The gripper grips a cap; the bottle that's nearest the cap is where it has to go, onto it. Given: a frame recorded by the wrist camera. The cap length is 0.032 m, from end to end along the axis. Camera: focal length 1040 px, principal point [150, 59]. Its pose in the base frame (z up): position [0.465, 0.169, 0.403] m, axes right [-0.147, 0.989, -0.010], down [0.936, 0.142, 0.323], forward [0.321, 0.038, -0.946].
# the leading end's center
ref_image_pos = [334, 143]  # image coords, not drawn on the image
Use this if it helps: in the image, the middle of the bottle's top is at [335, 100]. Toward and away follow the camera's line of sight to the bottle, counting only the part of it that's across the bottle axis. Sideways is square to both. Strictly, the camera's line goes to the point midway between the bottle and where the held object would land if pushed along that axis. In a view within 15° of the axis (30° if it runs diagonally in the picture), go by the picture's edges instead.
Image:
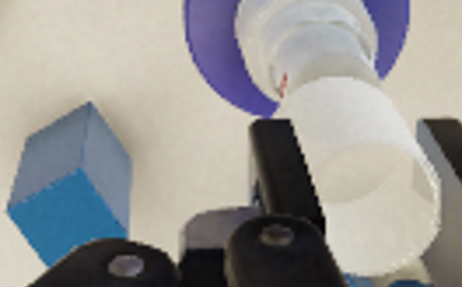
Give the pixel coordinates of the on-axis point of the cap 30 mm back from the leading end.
[369, 206]
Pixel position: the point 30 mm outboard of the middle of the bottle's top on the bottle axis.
[366, 172]
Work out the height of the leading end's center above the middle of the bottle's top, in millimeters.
2 mm
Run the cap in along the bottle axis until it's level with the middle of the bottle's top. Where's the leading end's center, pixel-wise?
[333, 139]
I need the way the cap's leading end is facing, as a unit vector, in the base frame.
[0.09, 0.00, -1.00]
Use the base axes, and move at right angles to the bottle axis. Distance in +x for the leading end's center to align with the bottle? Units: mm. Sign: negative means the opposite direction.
-7
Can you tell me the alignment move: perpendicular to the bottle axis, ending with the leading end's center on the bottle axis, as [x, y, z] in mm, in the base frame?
[-7.4, -1.2, 0.0]
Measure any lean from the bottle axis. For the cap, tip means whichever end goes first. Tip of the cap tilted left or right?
Left
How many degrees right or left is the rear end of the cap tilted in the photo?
3° right.
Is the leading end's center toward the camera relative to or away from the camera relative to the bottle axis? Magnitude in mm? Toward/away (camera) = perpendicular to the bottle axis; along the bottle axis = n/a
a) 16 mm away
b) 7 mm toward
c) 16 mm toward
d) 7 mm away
d
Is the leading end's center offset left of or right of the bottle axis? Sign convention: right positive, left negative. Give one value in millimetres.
-3
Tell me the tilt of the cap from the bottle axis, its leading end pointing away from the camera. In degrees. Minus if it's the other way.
5
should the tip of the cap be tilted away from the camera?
no
